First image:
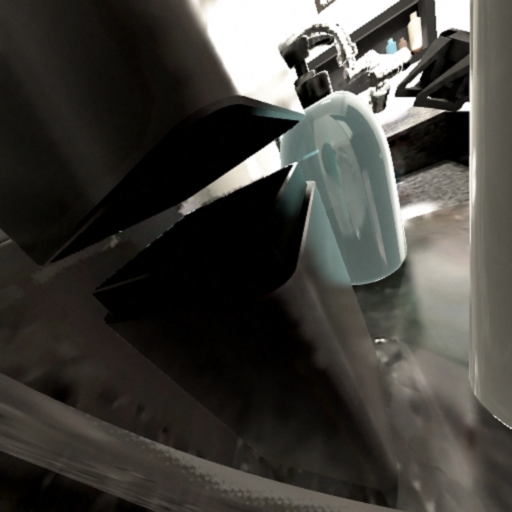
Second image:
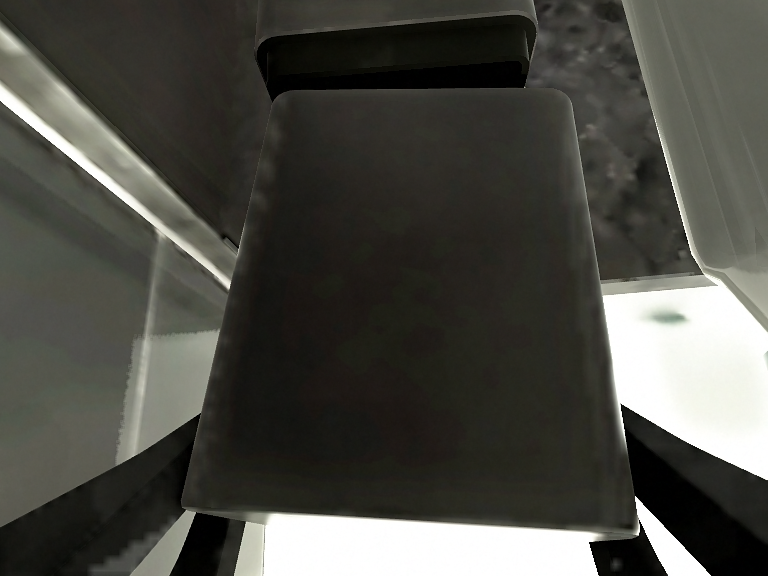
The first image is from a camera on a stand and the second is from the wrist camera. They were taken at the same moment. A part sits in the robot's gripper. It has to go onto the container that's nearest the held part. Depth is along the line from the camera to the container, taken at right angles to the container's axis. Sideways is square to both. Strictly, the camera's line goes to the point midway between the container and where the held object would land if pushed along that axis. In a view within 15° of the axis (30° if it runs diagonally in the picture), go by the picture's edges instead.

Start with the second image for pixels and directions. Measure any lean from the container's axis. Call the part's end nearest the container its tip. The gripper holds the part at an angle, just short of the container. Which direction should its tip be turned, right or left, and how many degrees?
Left, 5 degrees
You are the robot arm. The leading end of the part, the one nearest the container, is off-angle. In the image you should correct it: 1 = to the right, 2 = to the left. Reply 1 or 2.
2
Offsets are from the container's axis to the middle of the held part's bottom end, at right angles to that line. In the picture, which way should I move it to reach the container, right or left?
left
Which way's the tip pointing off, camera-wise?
Away from the camera.
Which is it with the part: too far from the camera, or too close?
Too far from the camera, 1.4 mm.
